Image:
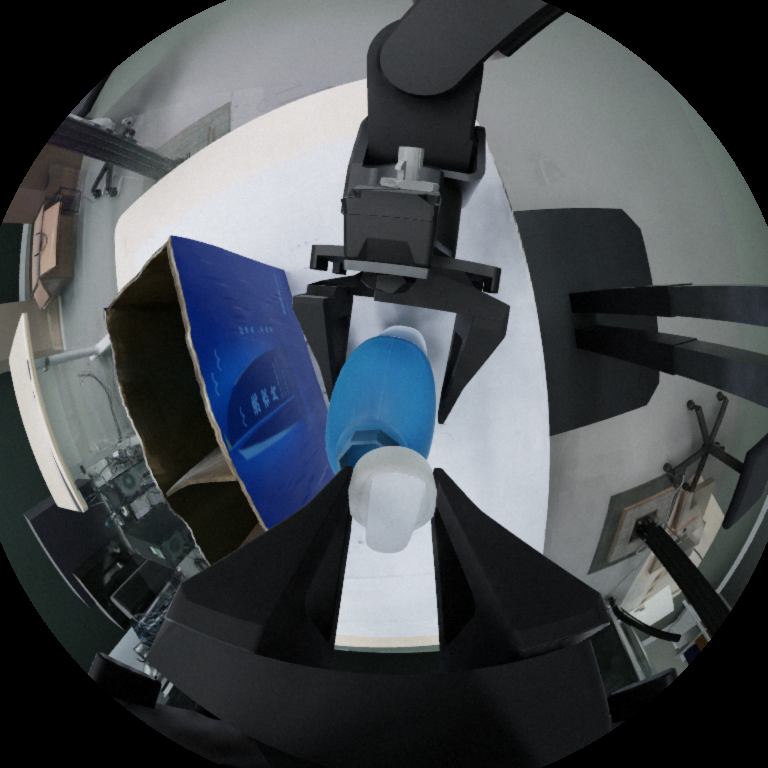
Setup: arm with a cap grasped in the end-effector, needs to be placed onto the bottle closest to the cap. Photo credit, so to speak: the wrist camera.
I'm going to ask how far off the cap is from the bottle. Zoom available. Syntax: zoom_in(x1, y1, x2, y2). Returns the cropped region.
zoom_in(310, 360, 500, 550)
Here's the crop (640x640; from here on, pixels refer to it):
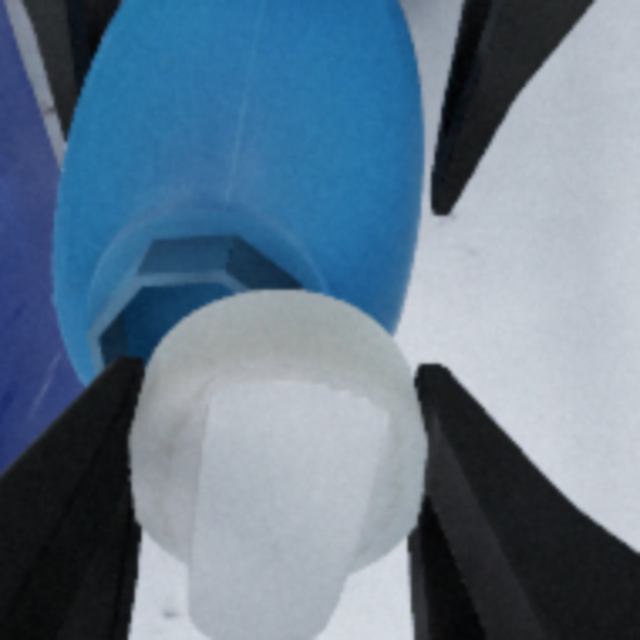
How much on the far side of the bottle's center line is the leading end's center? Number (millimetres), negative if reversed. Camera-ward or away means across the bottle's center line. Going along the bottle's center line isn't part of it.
+1.0
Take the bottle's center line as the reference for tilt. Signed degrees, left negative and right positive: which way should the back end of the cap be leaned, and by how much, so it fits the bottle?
-5°
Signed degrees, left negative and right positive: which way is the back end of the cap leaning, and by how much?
+5°
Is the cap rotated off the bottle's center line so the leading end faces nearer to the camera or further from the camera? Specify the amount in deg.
3° nearer
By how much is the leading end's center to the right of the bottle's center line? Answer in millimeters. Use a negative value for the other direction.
+10.3
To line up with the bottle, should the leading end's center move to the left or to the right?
left
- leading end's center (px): (278, 405)
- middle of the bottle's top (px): (195, 368)
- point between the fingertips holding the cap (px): (278, 402)
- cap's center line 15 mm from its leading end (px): (276, 491)
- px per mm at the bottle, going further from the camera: 7.2
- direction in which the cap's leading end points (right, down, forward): [0.03, -0.30, 0.95]
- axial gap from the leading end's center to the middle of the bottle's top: 2.4 mm
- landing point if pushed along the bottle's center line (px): (279, 395)
